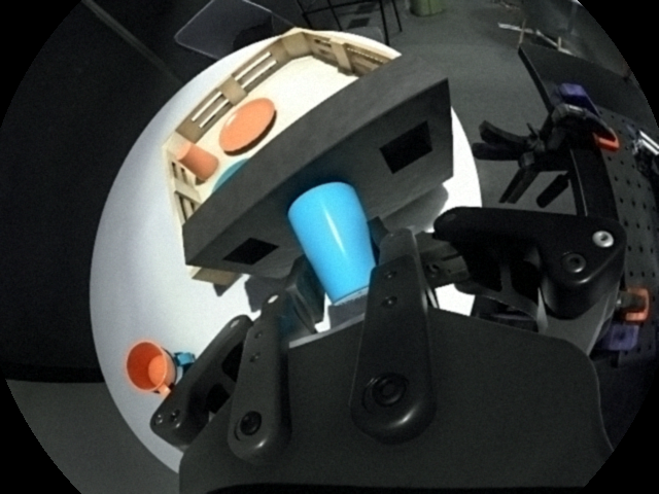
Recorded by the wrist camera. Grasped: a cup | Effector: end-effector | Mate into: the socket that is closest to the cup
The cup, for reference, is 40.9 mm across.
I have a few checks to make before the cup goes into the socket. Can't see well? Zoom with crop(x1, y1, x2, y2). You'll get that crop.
crop(210, 90, 430, 310)
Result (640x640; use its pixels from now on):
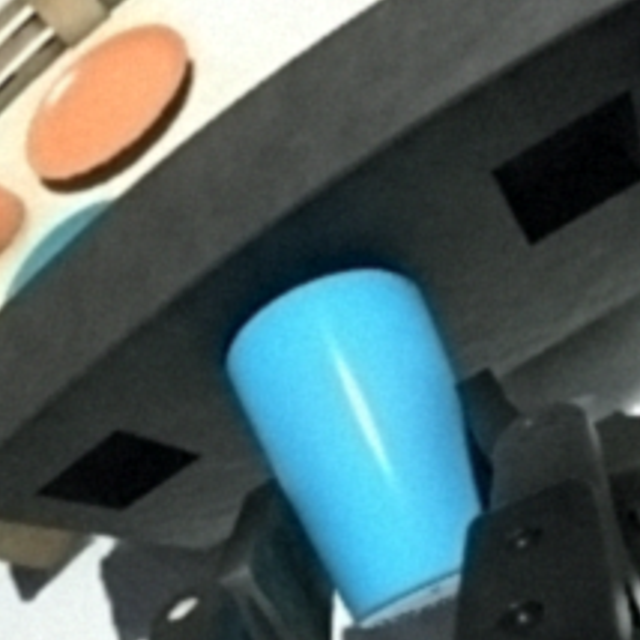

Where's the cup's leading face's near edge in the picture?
(301, 283)

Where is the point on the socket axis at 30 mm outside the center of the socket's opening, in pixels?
(380, 462)

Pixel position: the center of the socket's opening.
(322, 333)

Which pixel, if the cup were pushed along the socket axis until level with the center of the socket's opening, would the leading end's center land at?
(321, 327)

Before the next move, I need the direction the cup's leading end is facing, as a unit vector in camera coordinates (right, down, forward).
[-0.36, -0.86, 0.35]

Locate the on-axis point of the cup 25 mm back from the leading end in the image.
(375, 448)

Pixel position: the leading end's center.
(326, 338)

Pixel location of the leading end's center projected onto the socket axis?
(327, 345)

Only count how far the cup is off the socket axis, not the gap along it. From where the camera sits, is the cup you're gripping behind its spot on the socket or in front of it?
In front

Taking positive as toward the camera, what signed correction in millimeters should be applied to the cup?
-2 mm

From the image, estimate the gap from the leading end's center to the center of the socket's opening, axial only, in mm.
3

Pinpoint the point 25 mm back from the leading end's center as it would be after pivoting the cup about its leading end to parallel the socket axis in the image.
(375, 447)

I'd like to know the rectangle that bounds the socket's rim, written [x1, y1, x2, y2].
[222, 262, 417, 393]
